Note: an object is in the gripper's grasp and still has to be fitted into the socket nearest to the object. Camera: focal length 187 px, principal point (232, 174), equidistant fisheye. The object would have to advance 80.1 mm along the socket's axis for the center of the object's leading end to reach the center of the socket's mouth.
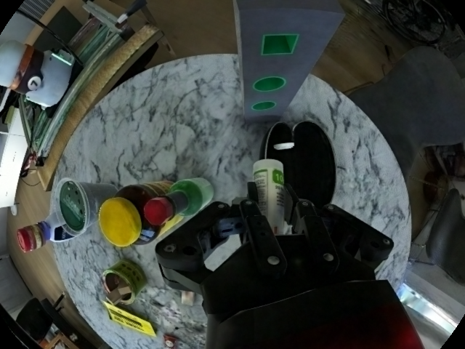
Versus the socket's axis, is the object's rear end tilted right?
No
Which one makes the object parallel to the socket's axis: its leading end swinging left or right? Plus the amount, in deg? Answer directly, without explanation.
5.1° left
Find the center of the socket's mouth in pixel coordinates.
(269, 84)
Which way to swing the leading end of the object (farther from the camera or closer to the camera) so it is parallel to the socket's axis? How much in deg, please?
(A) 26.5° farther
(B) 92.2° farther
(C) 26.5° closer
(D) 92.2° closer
C
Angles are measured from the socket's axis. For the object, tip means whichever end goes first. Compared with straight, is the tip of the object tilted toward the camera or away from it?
The tip is tilted 26.5° away from the camera.
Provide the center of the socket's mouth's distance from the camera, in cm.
19.4 cm
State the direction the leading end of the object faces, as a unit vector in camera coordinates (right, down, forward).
[0.07, -0.91, 0.40]
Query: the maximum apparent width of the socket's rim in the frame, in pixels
30
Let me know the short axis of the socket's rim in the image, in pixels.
12
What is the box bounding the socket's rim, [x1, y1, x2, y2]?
[254, 77, 284, 90]
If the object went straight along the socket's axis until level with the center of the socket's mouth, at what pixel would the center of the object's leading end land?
(255, 88)
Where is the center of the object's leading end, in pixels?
(268, 166)
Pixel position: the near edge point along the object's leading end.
(267, 158)
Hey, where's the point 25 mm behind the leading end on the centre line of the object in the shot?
(268, 190)
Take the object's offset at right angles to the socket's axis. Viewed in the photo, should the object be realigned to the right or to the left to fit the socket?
Right
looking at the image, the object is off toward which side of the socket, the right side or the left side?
the left side
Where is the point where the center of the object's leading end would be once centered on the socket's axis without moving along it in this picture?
(283, 163)
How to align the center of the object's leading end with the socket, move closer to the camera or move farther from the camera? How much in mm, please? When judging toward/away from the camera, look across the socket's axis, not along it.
Unclear from this view: probably between 5.0 mm closer and 5.0 mm farther. I'd look again from closer, or from another side.
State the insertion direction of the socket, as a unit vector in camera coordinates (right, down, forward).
[-0.13, -0.99, -0.01]
